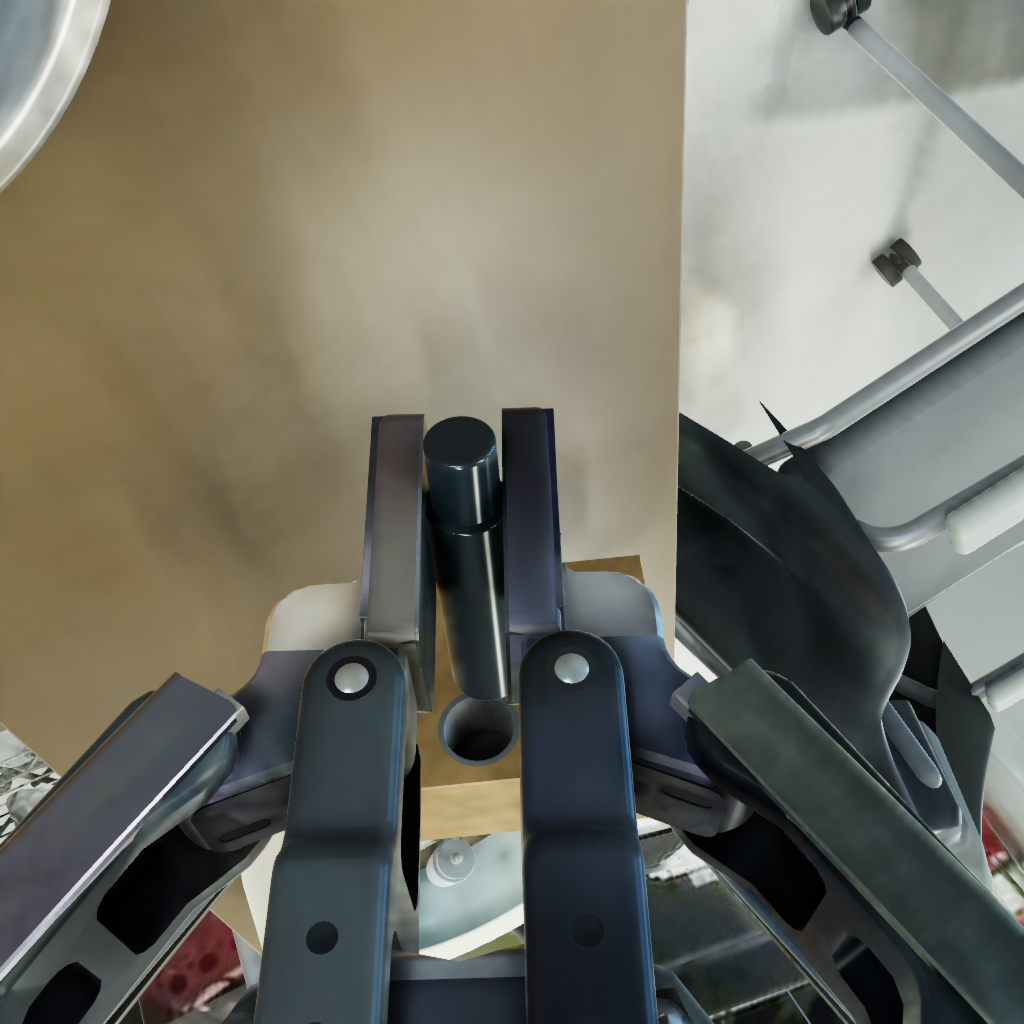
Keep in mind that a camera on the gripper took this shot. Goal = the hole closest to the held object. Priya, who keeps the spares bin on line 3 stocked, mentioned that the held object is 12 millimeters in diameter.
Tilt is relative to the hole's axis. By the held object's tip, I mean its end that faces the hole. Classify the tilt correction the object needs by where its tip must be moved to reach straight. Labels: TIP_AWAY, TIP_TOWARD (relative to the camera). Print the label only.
TIP_AWAY
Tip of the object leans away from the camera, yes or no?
No
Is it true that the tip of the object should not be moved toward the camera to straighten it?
Yes
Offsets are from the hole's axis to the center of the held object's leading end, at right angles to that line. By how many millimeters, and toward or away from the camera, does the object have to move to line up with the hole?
5.3 mm away from the camera.
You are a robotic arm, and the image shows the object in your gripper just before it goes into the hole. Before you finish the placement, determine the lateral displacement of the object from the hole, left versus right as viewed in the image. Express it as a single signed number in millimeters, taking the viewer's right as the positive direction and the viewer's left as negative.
+3.5 mm
